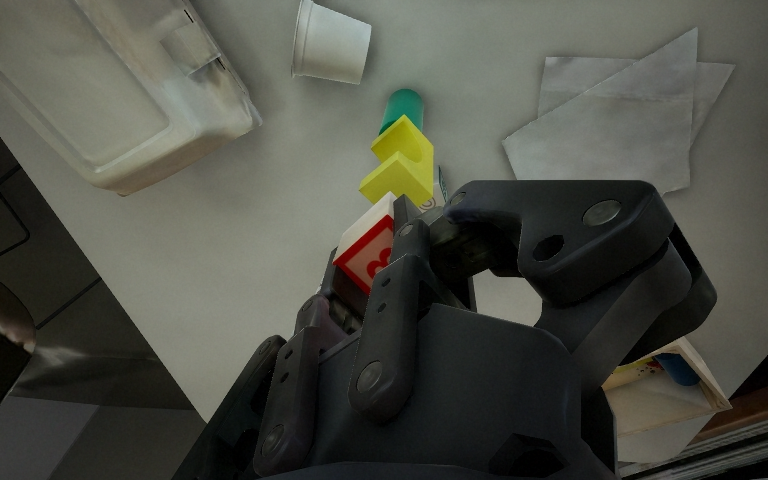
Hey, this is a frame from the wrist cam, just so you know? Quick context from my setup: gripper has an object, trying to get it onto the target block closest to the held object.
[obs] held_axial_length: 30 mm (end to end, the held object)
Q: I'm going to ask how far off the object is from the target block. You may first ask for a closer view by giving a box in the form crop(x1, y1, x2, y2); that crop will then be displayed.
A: crop(240, 120, 490, 370)
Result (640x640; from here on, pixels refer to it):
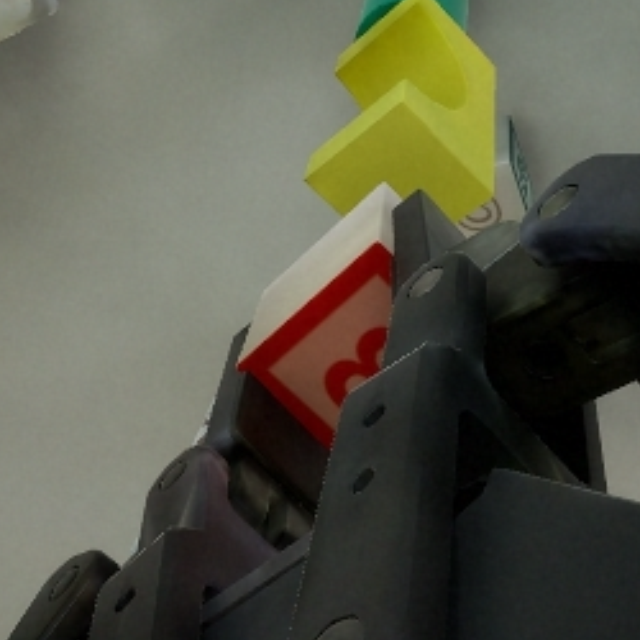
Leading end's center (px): [381, 295]
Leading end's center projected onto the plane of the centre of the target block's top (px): [398, 180]

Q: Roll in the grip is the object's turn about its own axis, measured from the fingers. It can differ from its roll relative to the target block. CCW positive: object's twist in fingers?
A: +3°
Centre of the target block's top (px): [398, 188]
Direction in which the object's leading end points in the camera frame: [0.04, -0.40, 0.92]
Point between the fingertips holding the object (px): [366, 302]
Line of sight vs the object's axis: 23°

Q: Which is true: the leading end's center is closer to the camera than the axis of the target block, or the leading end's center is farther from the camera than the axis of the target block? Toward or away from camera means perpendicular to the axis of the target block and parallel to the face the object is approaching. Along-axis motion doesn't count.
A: Closer

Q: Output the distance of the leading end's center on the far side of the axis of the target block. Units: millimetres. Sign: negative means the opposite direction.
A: -2
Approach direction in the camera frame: [0.10, -0.62, 0.77]
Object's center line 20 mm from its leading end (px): [377, 344]

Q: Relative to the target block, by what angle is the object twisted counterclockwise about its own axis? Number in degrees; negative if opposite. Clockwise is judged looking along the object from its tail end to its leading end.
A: 1

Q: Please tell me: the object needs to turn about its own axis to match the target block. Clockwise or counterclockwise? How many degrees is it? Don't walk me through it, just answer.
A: 1° clockwise

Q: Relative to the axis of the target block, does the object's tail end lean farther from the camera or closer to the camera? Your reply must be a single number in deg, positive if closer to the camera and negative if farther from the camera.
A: 16
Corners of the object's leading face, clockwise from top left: [261, 291], [384, 179], [501, 299], [378, 401]
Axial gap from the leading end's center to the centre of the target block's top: 39 mm
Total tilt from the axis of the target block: 16°
